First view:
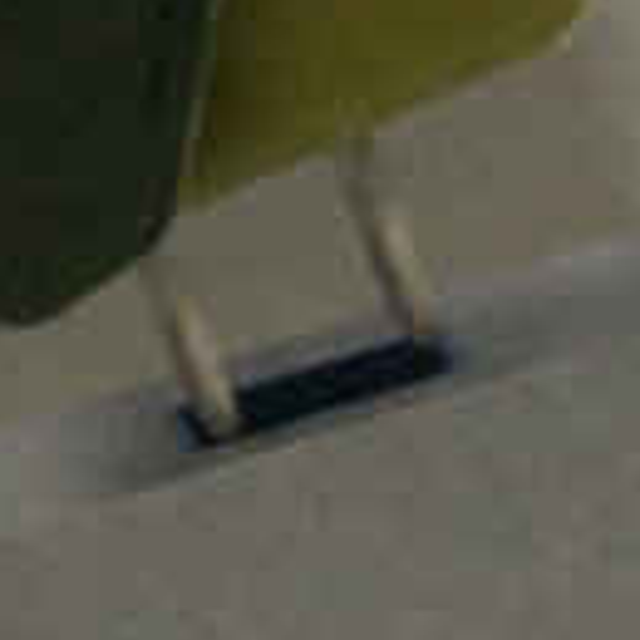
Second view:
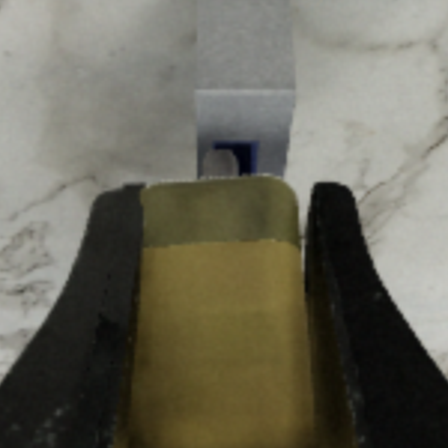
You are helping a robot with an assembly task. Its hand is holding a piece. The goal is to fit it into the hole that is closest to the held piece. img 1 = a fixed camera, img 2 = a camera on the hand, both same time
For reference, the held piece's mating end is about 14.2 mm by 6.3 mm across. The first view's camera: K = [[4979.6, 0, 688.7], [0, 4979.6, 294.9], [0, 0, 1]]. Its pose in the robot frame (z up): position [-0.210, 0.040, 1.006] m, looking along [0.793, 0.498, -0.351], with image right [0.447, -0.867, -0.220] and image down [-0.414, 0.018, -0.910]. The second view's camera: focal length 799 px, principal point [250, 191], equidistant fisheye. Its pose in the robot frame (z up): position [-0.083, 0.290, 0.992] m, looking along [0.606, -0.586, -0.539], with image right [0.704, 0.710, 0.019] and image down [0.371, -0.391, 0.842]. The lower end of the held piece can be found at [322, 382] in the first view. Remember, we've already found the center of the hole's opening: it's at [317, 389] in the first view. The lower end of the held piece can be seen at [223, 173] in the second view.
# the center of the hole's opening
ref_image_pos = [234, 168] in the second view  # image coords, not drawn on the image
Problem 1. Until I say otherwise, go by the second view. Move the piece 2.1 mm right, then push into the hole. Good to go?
Not yet. Swing the piece's back end 5 deg farther from the camera, pivoting on its leading end. Twist it 7 deg clockwise, as seen from its back end. Then make that move, and guide it straight in.
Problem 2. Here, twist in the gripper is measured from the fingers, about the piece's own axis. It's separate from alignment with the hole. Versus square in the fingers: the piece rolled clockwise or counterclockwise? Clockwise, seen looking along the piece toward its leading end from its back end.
counterclockwise
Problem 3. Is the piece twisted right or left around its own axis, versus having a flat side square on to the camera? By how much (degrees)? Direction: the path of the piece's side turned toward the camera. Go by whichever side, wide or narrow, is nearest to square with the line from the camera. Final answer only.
left, 6 deg
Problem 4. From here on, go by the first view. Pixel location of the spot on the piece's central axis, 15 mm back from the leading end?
[232, 146]
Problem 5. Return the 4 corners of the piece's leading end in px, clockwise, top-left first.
[196, 421], [418, 319], [448, 342], [222, 446]
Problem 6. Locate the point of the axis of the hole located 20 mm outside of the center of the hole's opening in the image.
[228, 66]
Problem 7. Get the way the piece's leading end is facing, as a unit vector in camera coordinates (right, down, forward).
[0.31, 0.88, 0.36]
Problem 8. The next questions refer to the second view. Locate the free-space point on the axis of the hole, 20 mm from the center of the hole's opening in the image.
[235, 261]
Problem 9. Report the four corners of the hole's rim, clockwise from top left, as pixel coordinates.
[215, 144], [256, 144], [252, 190], [214, 189]
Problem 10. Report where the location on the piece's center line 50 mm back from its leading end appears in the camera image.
[226, 423]
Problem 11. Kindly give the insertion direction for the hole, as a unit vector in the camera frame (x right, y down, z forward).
[-0.02, -0.84, 0.54]
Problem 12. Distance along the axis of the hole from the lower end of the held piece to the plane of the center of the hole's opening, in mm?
1.1 mm
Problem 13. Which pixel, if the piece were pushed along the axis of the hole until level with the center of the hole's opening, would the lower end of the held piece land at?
[223, 168]
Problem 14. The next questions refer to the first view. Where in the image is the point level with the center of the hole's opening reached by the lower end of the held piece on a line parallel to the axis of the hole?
[326, 400]
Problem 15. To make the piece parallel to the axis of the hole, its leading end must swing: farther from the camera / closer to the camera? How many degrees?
0 deg
